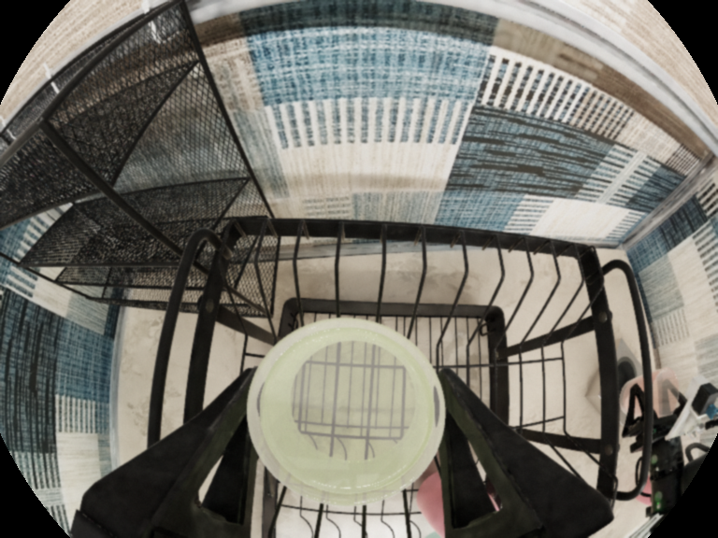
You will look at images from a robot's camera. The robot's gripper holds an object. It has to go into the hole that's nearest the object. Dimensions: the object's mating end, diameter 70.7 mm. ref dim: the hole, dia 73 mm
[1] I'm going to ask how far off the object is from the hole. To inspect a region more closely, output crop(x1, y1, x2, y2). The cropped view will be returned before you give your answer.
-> crop(560, 320, 710, 470)
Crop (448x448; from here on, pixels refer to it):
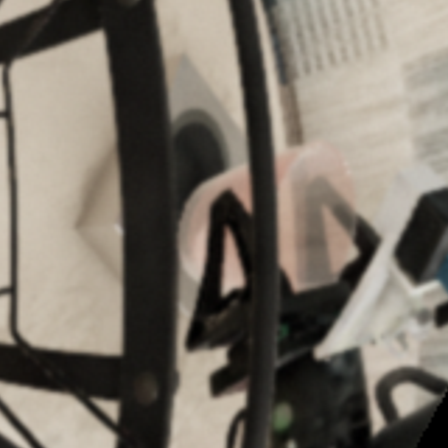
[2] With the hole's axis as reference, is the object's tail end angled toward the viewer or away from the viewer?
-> Toward
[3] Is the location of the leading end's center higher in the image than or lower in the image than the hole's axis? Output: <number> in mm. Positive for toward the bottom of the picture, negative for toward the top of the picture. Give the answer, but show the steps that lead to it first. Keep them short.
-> Leading end at x=211, y=229, hole at x=195, y=180
Gap along the axis ≈ 16.1 mm
Pushed straight in, it lands at x=191, y=232
Its miss has a component of 50.9 px toward the bottom of the picture
Scale that way ≈ 1.64 px/mm
Offset = 50.9 / 1.64 = 31.0 mm
Answer: 31.0
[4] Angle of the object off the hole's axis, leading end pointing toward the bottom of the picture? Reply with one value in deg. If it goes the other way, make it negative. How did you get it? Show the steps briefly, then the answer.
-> Leading end at x=211, y=229
10 mm back along its center line: x=221, y=229
If it were straight, that would be at x=223, y=228
The difference has a component of 0.9 px toward the bottom of the picture
At about 1.71 px/mm, that's 0.9 / 1.71 = 0.5 mm
Its tail end leans asin(0.5 / 10) = 3° that way, so its leading end points toward the top of the picture
Answer: -3
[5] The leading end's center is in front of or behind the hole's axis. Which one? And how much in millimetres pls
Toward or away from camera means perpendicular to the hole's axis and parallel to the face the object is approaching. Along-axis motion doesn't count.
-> Can't tell exactly from this view: somewhere between 12.0 mm in front and 2.0 mm behind. I'd look again from closer, or from another side.
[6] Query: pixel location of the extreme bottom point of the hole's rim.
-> x=194, y=240
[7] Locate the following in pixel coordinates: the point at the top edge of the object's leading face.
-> x=213, y=178
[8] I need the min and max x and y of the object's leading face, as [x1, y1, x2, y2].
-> [176, 178, 242, 281]
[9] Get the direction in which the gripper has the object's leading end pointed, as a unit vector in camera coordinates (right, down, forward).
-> [0.21, 0.39, 0.90]
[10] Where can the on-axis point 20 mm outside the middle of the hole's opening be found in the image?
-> x=219, y=176
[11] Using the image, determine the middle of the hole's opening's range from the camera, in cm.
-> 58.6 cm
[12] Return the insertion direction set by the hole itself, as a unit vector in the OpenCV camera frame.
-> [0.00, 0.42, 0.91]
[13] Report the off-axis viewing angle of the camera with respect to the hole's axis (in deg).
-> 54
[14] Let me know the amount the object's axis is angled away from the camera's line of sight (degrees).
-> 44
